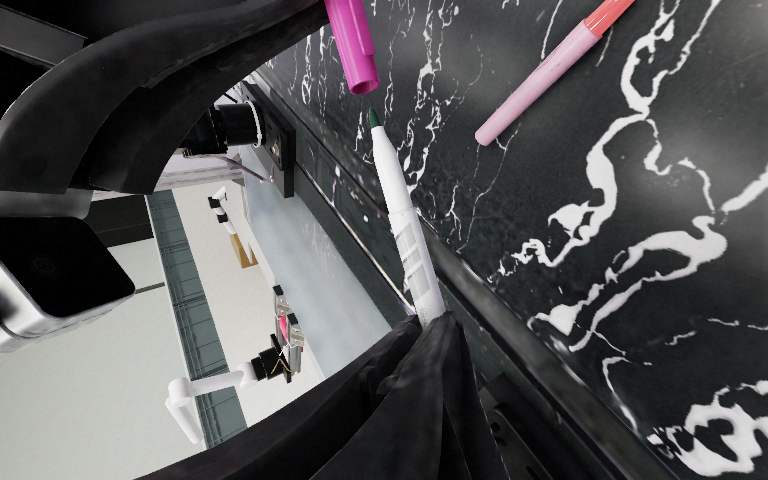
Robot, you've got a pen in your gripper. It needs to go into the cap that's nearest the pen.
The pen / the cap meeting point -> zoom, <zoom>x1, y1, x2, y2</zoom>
<zoom>280, 60, 430, 210</zoom>
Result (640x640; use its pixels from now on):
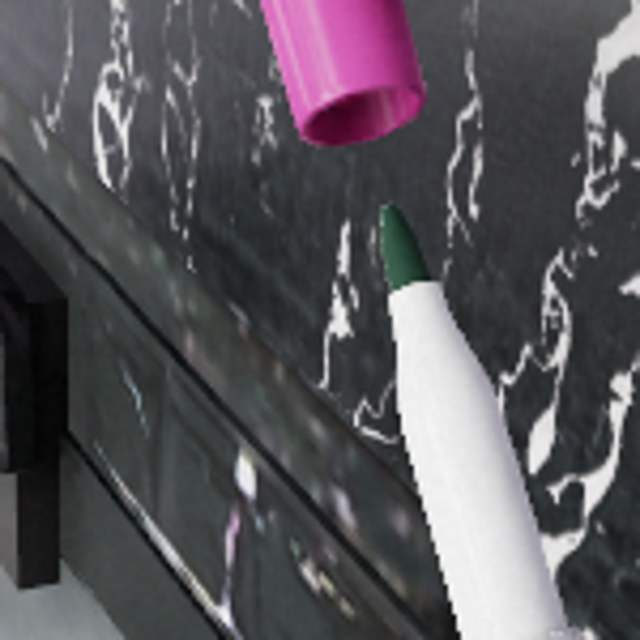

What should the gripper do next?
Move the pen 0.003 m farther from the camera. Then guide it straight in.

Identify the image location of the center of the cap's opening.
(363, 116)

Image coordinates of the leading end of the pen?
(387, 205)

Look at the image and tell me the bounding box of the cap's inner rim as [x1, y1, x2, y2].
[308, 88, 417, 142]

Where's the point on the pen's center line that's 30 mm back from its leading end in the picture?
(496, 571)

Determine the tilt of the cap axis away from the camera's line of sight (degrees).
69°

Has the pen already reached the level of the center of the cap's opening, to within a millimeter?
no

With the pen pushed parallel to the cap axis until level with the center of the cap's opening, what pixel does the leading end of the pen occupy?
(359, 100)

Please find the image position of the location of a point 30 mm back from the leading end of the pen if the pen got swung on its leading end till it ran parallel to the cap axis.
(488, 573)
